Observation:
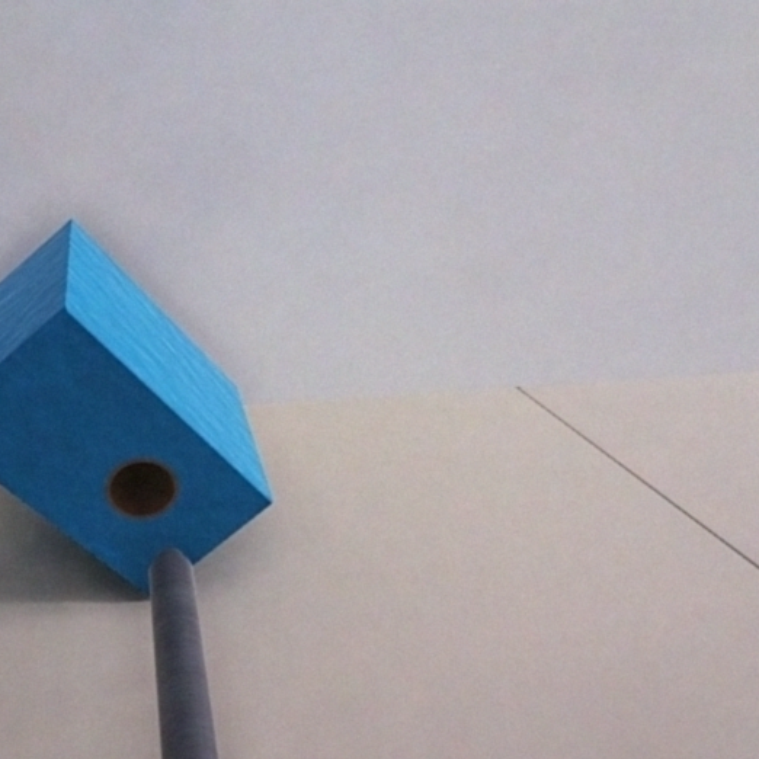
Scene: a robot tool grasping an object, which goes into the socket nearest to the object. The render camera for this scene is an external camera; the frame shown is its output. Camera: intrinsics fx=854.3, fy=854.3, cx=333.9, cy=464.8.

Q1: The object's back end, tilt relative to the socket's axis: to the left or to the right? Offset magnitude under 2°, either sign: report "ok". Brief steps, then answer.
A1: Leading end at (169, 558)
30 mm back along its center line: (180, 669)
If it were straight, that would be at (183, 670)
The difference has a component of 2.3 px to the left
At about 6.4 px/mm, that's 2.3 / 6.4 = 0.4 mm
Its back end leans asin(0.4 / 30) = 1° that way, so its leading end points to the right
Answer: ok
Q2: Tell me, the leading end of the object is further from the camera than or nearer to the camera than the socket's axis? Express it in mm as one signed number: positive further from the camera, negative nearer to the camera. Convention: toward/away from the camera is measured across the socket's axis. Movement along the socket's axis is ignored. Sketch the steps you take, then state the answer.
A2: Leading end at (169, 558), socket at (142, 489)
Gap along the axis ≈ 27.2 mm
Pushed straight in, it lands at (159, 482)
Its miss has a component of 5.3 px nearer to the camera
Scale that way ≈ 3.94 px/mm
Offset = 5.3 / 3.94 = 1.3 mm
Answer: -1.3
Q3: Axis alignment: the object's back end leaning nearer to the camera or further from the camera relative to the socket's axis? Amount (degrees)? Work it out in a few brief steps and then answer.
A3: Leading end at (169, 558)
30 mm back along its center line: (180, 669)
If it were straight, that would be at (183, 670)
The difference has a component of 1.7 px nearer to the camera
At about 4.59 px/mm, that's 1.7 / 4.59 = 0.4 mm
Its back end leans asin(0.4 / 30) = 1° that way, so its leading end points further from the camera
Answer: 1° nearer
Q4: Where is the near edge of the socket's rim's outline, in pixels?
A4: (139, 462)
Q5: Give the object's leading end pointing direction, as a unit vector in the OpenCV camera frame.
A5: [-0.22, -0.50, 0.84]
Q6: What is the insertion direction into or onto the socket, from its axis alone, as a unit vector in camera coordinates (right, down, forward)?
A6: [-0.23, -0.51, 0.83]
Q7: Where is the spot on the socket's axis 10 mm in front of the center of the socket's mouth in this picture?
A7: (144, 515)
